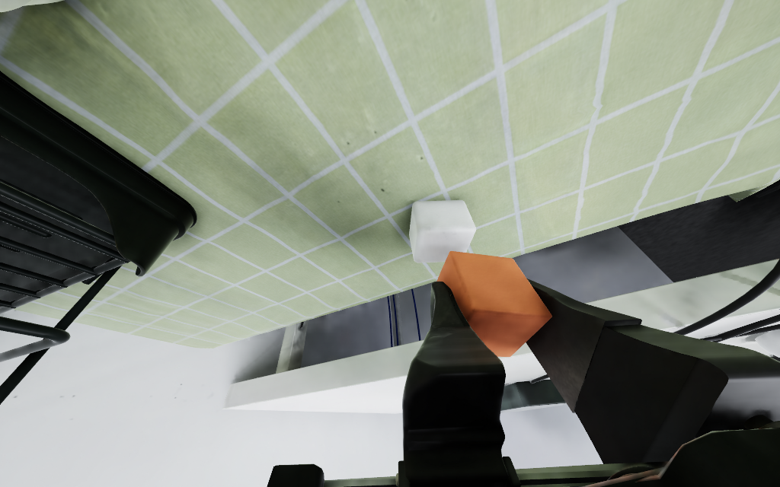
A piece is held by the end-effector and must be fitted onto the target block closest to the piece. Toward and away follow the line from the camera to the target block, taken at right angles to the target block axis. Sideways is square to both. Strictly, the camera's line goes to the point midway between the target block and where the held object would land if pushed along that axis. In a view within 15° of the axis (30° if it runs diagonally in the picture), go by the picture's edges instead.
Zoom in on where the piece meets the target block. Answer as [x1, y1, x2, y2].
[380, 160, 580, 360]
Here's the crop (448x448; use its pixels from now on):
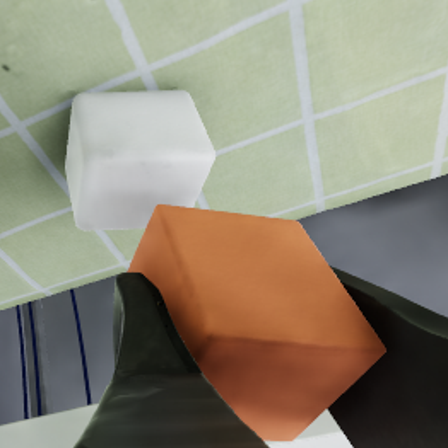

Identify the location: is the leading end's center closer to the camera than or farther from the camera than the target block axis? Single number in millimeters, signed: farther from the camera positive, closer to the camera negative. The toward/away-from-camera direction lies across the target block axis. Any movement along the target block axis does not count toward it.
5

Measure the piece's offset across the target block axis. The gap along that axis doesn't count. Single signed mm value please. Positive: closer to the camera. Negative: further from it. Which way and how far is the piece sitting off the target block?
-5

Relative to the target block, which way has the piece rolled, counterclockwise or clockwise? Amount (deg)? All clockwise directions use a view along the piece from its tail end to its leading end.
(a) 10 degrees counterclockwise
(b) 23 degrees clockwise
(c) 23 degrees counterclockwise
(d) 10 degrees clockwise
d

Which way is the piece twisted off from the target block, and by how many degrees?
Clockwise, 10°

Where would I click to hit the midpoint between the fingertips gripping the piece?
(213, 305)

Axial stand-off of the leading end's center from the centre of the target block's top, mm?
20 mm

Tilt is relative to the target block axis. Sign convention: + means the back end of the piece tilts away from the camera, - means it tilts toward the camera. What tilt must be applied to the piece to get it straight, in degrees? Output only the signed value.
+12

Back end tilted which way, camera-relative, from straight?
Toward the camera.

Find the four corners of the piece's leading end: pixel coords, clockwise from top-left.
(155, 201), (299, 218), (234, 312), (111, 301)

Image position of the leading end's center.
(199, 262)

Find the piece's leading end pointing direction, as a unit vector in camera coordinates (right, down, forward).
[-0.03, -0.62, 0.79]

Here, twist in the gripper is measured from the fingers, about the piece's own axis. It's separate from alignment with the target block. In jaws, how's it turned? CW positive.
+12°

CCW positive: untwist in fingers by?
+12°

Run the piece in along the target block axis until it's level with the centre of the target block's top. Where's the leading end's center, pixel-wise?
(177, 199)

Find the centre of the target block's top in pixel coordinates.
(142, 199)

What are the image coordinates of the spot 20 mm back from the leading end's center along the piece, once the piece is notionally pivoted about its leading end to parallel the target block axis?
(225, 339)

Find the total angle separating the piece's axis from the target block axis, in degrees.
12
